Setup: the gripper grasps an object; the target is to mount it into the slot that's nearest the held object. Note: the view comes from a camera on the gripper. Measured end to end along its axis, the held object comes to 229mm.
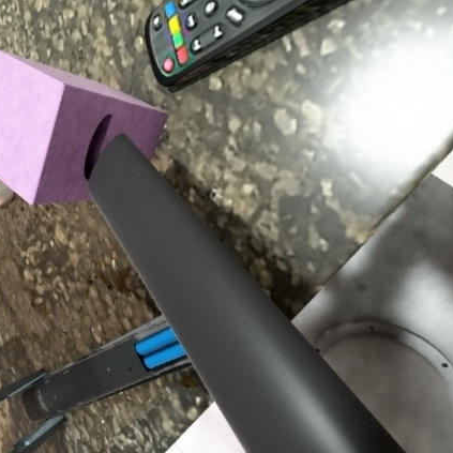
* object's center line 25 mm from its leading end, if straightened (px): (138, 188)
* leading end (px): (102, 165)
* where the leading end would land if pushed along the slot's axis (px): (81, 152)
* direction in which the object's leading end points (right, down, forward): [-0.48, -0.64, 0.60]

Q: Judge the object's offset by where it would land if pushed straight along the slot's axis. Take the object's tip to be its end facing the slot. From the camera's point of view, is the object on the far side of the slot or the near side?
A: The near side

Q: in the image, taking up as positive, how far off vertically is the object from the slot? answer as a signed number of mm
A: -5 mm

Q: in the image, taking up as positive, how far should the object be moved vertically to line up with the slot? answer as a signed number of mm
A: +5 mm
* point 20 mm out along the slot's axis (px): (120, 164)

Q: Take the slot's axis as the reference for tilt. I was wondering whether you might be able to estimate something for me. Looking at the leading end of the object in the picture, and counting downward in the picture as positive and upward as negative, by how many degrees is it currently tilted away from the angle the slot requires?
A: -14.8°

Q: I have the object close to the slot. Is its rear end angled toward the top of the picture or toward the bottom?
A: Bottom

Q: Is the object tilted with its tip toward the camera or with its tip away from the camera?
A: It's tilted 12.9° with its tip away from the camera.
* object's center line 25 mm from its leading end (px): (123, 195)
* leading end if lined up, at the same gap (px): (114, 160)
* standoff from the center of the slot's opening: 16 mm
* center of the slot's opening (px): (94, 148)
